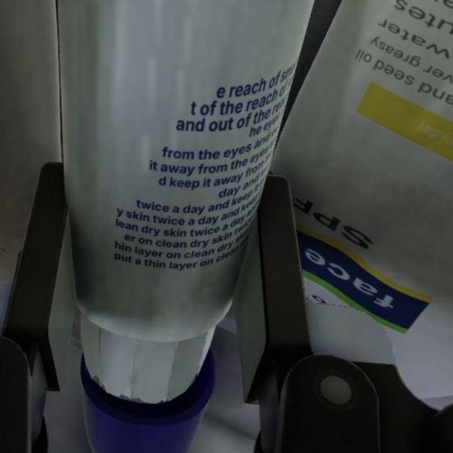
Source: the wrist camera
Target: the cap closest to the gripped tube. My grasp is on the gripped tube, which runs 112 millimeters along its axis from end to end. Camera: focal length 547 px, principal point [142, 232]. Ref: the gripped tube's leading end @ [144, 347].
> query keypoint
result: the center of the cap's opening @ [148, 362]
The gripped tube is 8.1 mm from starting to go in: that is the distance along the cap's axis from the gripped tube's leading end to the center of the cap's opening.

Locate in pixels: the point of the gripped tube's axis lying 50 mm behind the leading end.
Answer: [162, 198]
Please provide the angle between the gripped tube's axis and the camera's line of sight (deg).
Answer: 34°
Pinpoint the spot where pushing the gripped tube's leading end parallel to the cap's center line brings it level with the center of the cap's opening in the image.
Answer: [141, 366]
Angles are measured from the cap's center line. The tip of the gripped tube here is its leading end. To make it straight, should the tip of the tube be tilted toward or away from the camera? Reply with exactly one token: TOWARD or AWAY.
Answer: TOWARD
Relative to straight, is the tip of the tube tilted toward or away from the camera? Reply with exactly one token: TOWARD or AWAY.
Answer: AWAY
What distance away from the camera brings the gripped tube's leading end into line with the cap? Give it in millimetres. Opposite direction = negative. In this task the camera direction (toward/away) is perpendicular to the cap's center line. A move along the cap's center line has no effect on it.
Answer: 1.9
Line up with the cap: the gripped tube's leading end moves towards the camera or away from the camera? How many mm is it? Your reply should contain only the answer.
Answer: Away, 1.9 mm
